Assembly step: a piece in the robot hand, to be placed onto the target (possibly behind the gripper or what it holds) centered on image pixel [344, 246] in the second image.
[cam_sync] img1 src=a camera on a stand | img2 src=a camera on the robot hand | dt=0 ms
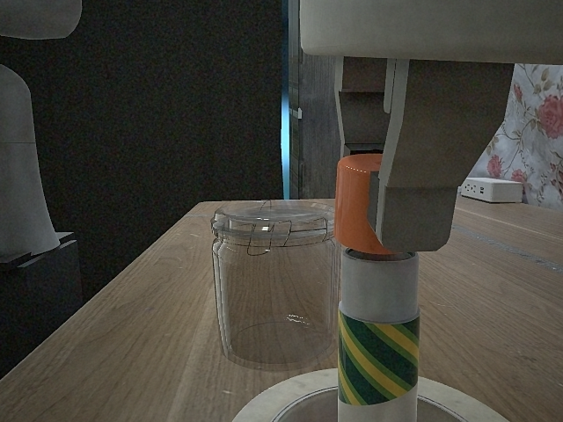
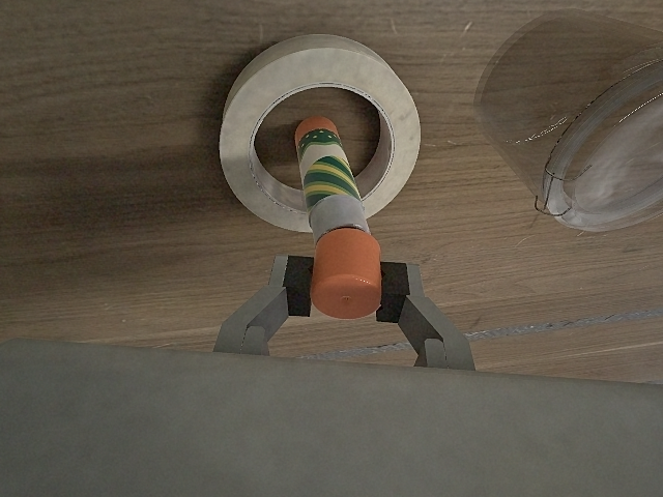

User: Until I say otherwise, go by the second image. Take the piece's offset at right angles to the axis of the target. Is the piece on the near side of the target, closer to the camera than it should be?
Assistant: Yes
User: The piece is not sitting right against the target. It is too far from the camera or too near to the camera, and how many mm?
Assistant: Too near to the camera, by 1.4 mm.
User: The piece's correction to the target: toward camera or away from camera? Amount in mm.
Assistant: Away from camera, 1.4 mm.
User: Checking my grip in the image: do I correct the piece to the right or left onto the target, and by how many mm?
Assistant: Left, 0.9 mm
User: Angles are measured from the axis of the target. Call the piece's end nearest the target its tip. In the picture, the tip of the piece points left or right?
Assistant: right
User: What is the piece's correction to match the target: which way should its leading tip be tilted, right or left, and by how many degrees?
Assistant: Left, 12 degrees
